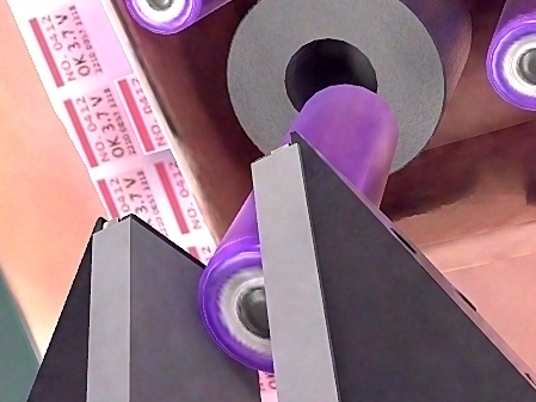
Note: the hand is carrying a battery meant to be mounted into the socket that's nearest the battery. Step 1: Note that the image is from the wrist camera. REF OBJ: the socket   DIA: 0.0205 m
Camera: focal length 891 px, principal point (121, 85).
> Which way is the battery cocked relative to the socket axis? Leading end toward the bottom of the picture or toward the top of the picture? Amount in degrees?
0 deg
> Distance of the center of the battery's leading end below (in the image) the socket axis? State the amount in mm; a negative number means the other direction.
-2.7
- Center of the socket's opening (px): (330, 83)
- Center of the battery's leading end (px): (348, 129)
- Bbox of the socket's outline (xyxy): [284, 39, 377, 127]
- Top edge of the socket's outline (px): (333, 38)
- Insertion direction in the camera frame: [0.44, -0.29, 0.85]
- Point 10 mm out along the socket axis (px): (318, 97)
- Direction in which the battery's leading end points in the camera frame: [0.37, -0.30, 0.88]
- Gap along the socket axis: 33.2 mm
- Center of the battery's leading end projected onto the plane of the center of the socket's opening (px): (382, 79)
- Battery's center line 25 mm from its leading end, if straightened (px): (313, 180)
